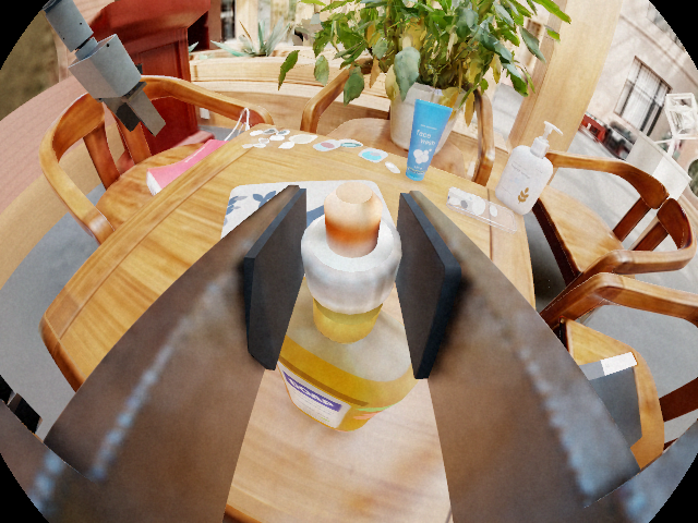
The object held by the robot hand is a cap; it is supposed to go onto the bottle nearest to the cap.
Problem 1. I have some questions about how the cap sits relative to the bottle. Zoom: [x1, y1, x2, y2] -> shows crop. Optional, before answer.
[230, 130, 470, 370]
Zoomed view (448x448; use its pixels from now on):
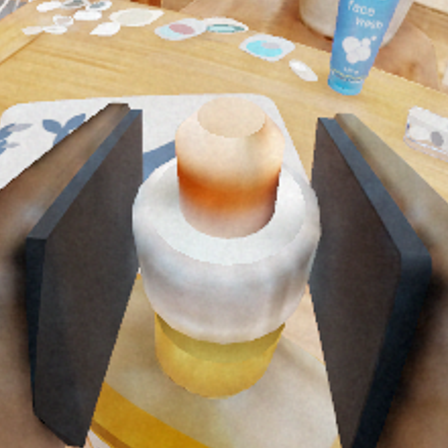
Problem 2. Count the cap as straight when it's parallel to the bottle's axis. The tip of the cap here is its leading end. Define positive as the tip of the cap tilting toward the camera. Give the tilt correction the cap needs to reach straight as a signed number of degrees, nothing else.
3
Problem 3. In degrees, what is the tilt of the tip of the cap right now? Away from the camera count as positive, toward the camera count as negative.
+3°
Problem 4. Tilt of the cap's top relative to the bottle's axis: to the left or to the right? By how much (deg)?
4° left
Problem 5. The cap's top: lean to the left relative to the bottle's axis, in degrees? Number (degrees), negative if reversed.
+4
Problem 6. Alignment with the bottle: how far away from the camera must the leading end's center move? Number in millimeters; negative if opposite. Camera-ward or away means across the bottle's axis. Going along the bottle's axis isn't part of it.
-5.2
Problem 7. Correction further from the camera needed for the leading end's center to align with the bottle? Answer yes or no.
no
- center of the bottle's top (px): (221, 304)
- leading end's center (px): (224, 270)
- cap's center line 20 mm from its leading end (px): (227, 197)
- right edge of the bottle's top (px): (287, 315)
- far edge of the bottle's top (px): (230, 253)
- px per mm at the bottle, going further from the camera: 4.4
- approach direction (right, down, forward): [-0.10, 0.64, 0.76]
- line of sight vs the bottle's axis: 34°
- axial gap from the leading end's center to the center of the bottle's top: 3.8 mm
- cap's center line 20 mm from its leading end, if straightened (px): (238, 194)
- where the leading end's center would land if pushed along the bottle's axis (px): (222, 282)
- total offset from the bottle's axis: 5.2 mm
